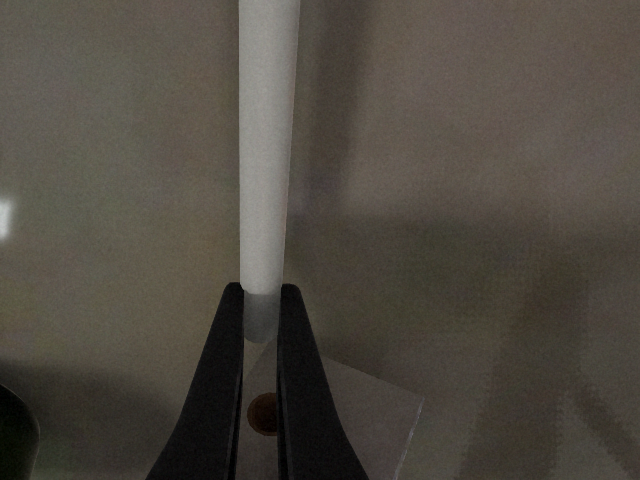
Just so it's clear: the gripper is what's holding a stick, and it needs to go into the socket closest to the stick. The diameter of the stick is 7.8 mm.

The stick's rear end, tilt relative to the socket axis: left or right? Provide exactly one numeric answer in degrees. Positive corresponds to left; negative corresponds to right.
-1
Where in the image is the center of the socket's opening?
[271, 413]
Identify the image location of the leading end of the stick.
[259, 329]
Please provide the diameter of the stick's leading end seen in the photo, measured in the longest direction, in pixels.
39
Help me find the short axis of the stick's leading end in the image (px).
31
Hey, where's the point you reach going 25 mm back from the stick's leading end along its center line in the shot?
[262, 241]
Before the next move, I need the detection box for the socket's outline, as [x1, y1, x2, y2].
[250, 395, 292, 432]
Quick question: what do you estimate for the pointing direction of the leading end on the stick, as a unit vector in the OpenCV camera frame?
[-0.08, 0.72, 0.69]
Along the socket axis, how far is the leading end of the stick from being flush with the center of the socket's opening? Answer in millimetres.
32 mm
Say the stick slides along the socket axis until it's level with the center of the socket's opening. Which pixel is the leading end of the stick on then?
[258, 413]
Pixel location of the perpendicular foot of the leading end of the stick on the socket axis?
[274, 330]
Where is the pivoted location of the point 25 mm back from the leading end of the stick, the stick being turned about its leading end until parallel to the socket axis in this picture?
[261, 241]
